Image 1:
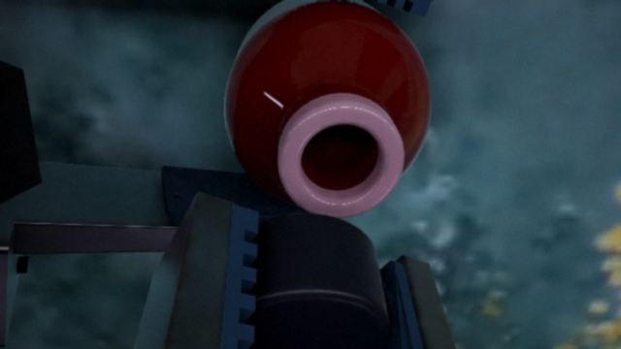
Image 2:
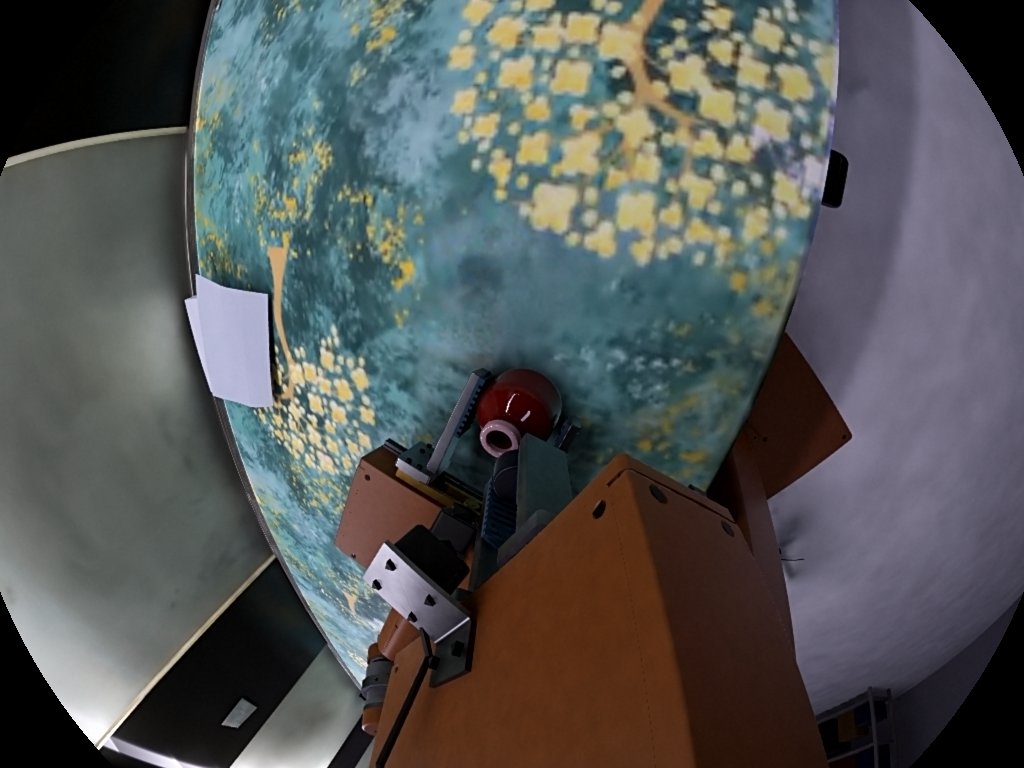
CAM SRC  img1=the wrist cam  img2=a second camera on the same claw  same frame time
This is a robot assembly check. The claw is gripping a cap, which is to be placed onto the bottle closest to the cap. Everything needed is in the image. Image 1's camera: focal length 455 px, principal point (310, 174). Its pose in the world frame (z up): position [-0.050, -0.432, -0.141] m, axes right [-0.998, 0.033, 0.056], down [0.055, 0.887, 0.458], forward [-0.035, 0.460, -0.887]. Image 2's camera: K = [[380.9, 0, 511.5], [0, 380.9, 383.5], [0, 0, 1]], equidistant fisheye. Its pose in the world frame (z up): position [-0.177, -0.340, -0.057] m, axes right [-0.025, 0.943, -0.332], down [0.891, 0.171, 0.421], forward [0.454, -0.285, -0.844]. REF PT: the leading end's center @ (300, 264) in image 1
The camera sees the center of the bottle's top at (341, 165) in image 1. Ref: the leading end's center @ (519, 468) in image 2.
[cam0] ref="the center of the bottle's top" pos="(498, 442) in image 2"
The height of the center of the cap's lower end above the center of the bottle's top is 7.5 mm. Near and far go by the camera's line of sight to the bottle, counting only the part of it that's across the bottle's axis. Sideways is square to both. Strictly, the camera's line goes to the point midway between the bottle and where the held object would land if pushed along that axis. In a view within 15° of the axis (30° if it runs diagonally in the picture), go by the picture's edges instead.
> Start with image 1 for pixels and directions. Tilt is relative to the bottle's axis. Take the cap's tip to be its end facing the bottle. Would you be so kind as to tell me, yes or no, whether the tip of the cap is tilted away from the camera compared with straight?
No
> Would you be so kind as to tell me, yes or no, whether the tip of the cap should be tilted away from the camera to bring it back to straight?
Yes
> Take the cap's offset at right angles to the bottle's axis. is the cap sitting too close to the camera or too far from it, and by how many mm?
too far from the camera, 14 mm
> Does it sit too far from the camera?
Yes.
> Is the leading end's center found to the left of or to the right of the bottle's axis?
Left
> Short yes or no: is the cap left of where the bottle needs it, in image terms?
Yes
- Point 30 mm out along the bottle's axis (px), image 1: (373, 284)
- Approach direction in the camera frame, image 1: [-0.06, -0.46, 0.89]
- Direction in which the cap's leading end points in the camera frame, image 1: [-0.07, -0.67, 0.74]
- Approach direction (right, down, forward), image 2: [0.33, -0.42, 0.84]
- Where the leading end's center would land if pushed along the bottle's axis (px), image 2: (524, 460)
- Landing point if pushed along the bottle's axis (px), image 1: (298, 239)
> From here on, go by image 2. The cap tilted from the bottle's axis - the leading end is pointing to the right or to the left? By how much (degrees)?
13° left
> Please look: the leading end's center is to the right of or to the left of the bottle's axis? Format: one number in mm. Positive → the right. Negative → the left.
+17
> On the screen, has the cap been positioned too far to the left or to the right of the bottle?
It has been positioned too far to the right.
